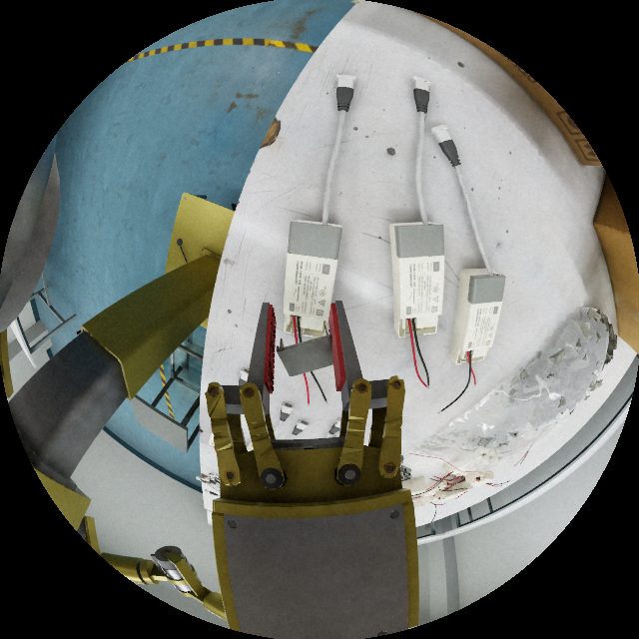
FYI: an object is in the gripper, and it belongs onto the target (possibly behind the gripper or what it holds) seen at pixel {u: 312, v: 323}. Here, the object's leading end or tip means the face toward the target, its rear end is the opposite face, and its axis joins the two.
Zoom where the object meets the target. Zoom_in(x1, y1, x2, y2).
zoom_in(270, 270, 370, 370)
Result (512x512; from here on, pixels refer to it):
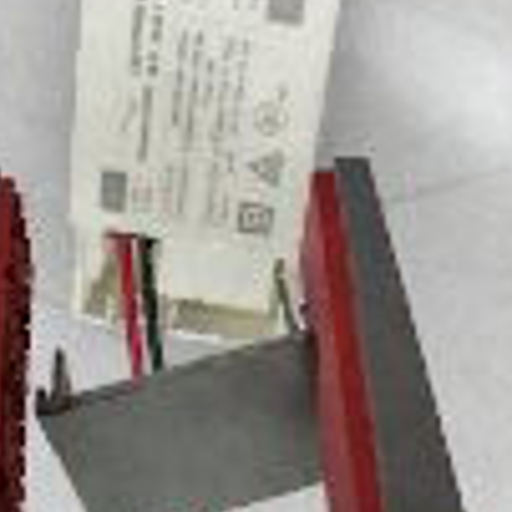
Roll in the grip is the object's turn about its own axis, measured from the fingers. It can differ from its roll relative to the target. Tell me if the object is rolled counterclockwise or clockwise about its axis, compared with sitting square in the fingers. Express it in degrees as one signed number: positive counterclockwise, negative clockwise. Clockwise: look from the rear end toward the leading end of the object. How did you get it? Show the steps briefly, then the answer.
Across its leading end, its midline runs from (81, 407) to (305, 338)
Square in the fingers, that would run from (73, 376) to (309, 370)
So it's rolled about 18° counterclockwise
=> 18
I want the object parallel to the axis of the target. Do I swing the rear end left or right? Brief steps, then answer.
Leading end at (191, 374)
10 mm back along its center line: (194, 412)
If it were straight, that would be at (181, 413)
The difference has a component of 11.4 px right
At about 7.04 px/mm, that's 11.4 / 7.04 = 1.6 mm
Its rear end leans asin(1.6 / 10) = 9° that way, so its leading end points left
=> Left
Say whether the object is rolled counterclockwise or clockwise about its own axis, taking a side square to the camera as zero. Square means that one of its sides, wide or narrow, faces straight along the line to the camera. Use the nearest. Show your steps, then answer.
Across its leading end, its midline runs from (81, 407) to (305, 338)
Square to the camera, that would run from (73, 380) to (310, 366)
So it's rolled about 16° counterclockwise
=> Counterclockwise
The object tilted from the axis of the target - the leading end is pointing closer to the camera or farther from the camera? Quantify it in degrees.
Farther, 4°
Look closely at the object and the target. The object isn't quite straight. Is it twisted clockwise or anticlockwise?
anticlockwise
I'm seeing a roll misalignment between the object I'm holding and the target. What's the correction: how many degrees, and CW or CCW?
24° CW
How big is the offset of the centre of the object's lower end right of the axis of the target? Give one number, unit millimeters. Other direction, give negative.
0.2
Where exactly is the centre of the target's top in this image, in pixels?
(215, 273)
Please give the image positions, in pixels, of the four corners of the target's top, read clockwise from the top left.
(161, 232), (277, 249), (268, 313), (156, 296)
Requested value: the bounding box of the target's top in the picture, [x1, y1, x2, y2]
[156, 232, 277, 313]
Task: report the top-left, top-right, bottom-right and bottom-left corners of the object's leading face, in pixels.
(53, 350), (284, 277), (324, 395), (107, 460)
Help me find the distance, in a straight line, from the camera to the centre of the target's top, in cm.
19.5 cm
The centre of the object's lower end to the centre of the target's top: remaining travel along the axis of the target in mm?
30.8 mm
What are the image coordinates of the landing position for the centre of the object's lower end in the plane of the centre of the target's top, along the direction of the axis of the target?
(216, 273)
